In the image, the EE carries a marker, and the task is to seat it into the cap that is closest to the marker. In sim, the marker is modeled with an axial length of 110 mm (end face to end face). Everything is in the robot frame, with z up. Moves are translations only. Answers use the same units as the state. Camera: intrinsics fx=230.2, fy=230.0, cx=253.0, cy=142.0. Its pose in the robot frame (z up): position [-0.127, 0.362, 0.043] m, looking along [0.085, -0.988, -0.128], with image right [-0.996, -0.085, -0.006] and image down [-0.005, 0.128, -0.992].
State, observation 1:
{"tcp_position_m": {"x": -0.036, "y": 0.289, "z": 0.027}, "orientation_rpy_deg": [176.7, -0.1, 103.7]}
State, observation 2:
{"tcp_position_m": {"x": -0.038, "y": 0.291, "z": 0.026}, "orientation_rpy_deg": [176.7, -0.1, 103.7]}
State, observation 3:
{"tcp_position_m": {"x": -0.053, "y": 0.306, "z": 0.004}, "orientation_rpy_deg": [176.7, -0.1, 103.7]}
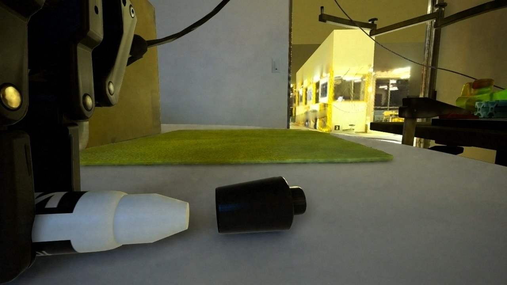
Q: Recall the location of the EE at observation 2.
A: {"x": -0.038, "y": 0.291, "z": 0.026}
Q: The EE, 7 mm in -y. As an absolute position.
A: {"x": -0.053, "y": 0.299, "z": 0.004}
